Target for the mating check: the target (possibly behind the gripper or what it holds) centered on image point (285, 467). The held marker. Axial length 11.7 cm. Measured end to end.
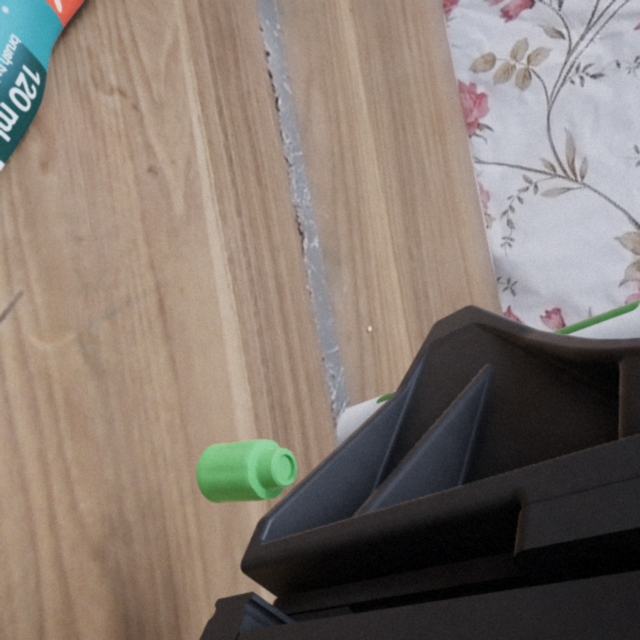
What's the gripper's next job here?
Tilt the held marker's back end 7 degrees down in the image and 12 degrees away from the camera, pivoting on its leading end. Move the held marker 5.4 mm down in the image and 4.2 mm towards the camera. Then guide it straight on.
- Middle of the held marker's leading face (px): [361, 439]
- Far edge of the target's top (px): [298, 466]
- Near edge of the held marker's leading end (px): [336, 442]
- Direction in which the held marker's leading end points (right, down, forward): [-0.60, 0.33, 0.73]
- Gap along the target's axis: 23.4 mm
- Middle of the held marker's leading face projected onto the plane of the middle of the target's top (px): [294, 446]
